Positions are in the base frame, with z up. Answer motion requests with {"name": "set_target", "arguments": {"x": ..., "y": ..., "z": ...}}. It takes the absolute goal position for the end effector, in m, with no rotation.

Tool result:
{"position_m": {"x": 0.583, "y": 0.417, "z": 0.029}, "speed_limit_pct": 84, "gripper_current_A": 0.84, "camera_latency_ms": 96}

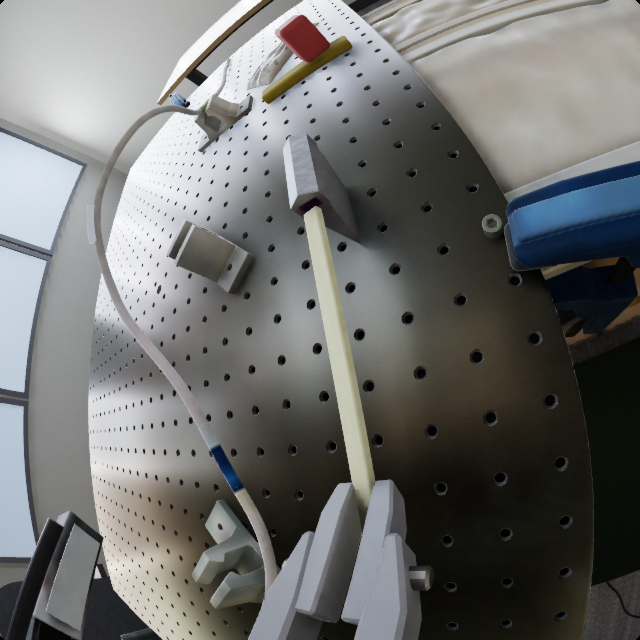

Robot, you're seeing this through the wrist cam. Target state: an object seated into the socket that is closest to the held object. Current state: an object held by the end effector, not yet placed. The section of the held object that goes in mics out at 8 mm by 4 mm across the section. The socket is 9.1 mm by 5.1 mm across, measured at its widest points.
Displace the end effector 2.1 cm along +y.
{"name": "set_target", "arguments": {"x": 0.583, "y": 0.438, "z": 0.029}}
